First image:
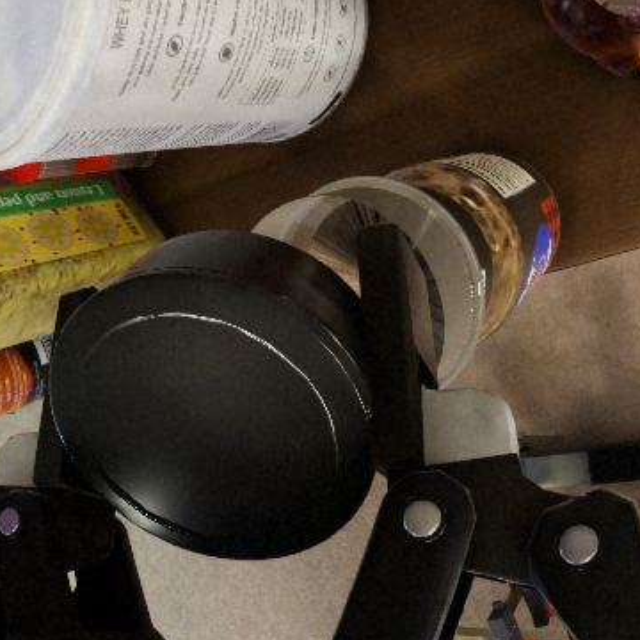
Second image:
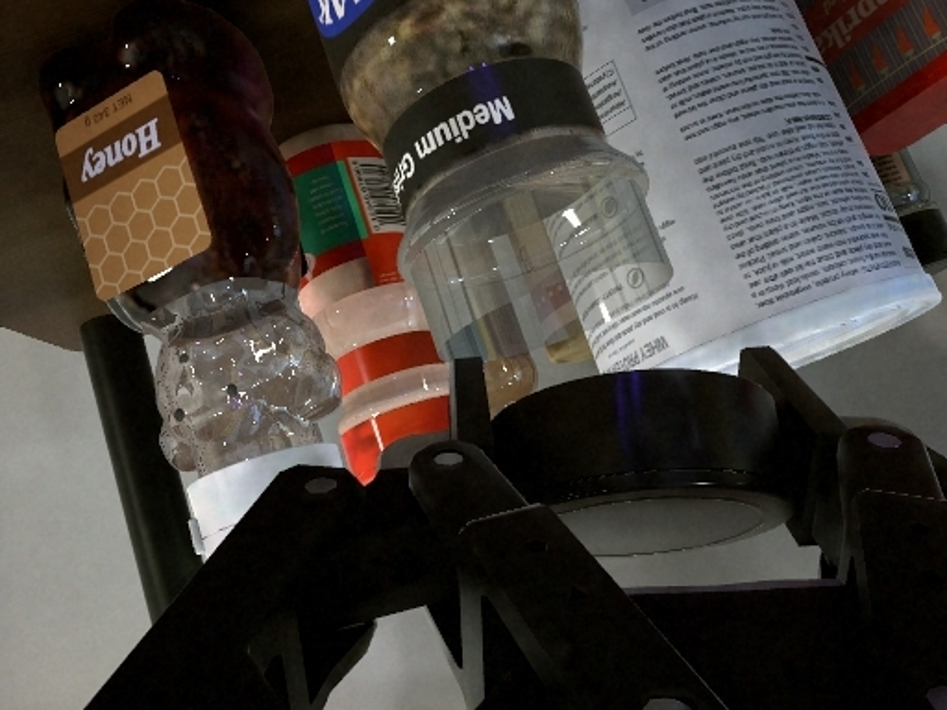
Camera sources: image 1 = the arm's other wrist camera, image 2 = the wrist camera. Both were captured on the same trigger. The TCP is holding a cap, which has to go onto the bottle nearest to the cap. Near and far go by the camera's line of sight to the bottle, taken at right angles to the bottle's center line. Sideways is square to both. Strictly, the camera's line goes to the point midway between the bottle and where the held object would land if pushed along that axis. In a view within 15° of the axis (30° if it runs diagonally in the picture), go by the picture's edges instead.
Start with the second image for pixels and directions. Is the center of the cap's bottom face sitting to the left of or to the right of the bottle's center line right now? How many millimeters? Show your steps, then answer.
Leading end at [626, 426], bottle at [526, 238]
Gap along the axis ≈ 41.6 mm
Pushed straight on, it lands at [550, 225]
Its miss has a component of 27.6 px to the right
Scale that way ≈ 5.14 px/mm
Offset = 27.6 / 5.14 = 5.4 mm
So: 5.4 mm right

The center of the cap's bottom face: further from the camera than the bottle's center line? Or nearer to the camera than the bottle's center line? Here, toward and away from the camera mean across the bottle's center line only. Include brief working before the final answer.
The second image: leading end at [626, 426], bottle at [526, 238]
The first image: leading end at [238, 374], bottle at [366, 297]
Let g be the gap along the axis, d the offset away from the second image's camera, and s the offset to the right in the second image
s ≈ 5.4 mm
In the second image it looks 38.7 mm out along the axis: 0.95 g + 0.32 d - 0.01 s = 38.7
In the first image it looks 1.2 mm across the axis (down is positive): -0.99 d - 0.13 s = 1.2
Solving: g = 41.4 mm, d = -1.9 mm
So: nearer

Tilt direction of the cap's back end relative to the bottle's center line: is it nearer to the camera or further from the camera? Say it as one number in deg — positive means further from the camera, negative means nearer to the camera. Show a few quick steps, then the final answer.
If it were straight, the cap would be seen about 86° from end-on
It's seen about 70° from end-on
Its back end leans 86 - 70 = 16° nearer to the camera, so its leading end points further from the camera
So: -16

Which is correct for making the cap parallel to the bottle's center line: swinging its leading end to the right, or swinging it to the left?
left
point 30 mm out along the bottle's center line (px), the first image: [294, 336]
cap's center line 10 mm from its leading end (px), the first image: [219, 405]
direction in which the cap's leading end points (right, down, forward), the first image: [0.32, -0.29, 0.90]
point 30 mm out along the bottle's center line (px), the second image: [578, 379]
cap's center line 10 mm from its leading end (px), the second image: [633, 478]
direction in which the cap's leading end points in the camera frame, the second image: [-0.04, -0.90, 0.43]
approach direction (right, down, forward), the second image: [-0.32, -0.92, 0.21]
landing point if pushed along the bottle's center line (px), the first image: [349, 312]

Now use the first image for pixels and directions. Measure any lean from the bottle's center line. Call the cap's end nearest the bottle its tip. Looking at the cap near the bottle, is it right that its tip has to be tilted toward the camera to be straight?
Yes

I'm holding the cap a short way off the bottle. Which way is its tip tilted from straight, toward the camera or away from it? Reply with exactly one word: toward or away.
away

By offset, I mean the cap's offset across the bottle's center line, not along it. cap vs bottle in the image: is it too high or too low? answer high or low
low

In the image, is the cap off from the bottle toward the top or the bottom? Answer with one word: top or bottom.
bottom
